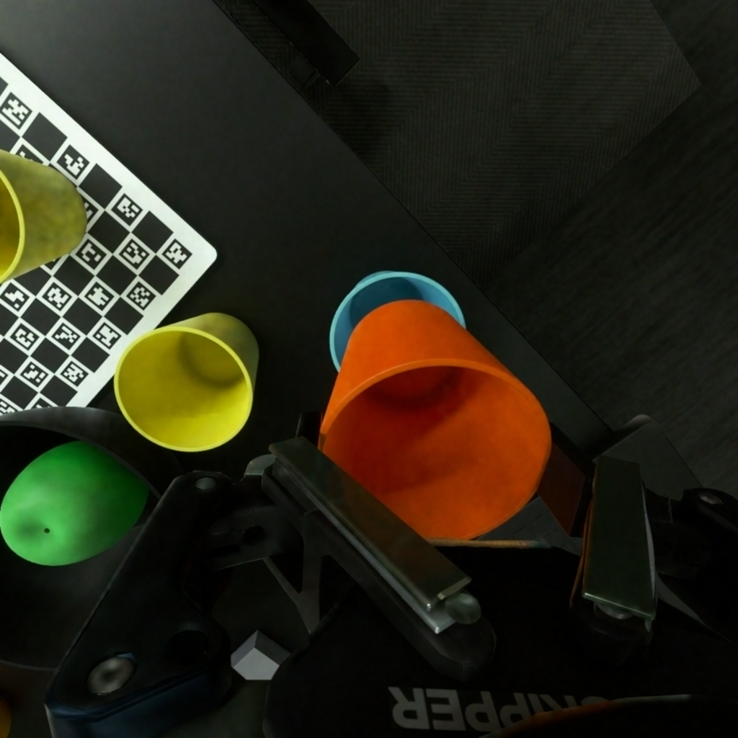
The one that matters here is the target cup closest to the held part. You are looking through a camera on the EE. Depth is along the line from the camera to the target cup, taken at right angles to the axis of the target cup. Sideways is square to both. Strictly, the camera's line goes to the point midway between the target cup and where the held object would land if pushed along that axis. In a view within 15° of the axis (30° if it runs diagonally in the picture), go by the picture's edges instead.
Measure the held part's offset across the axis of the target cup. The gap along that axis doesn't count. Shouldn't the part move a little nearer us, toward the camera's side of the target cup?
No

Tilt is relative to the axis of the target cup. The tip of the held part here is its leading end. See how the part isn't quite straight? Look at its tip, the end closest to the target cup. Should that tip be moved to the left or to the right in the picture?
Left

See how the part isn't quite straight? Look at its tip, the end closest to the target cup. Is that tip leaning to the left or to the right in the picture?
Right

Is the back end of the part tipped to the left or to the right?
left

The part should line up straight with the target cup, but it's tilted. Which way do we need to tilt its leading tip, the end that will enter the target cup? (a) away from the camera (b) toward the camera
a

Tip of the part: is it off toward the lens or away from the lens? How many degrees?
Toward the lens, 8°
